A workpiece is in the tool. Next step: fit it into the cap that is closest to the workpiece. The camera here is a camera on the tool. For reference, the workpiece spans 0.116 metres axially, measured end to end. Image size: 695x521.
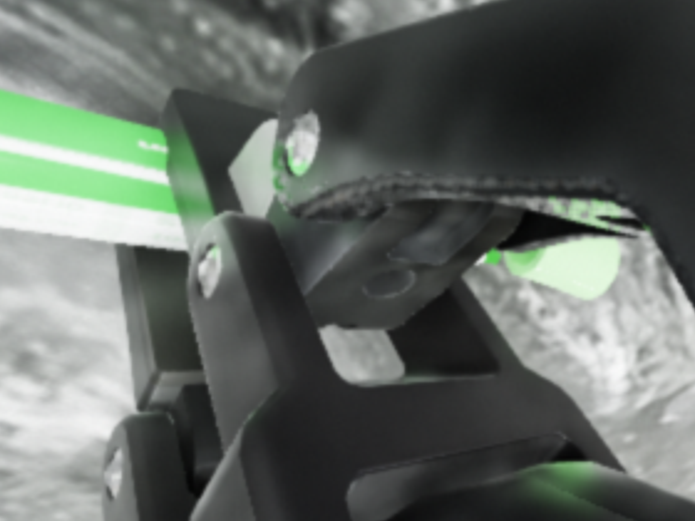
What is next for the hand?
Swing the workpiece's tail end 5° toward the top of the picture and 10° away from the viewer, pivoting on its leading end. Shift the workpiece 0.58 cm toward the top of the picture. Then slide it straight in.
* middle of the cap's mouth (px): (526, 239)
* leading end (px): (496, 256)
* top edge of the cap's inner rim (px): (534, 214)
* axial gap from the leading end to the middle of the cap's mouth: 0.54 cm
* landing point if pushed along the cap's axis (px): (514, 262)
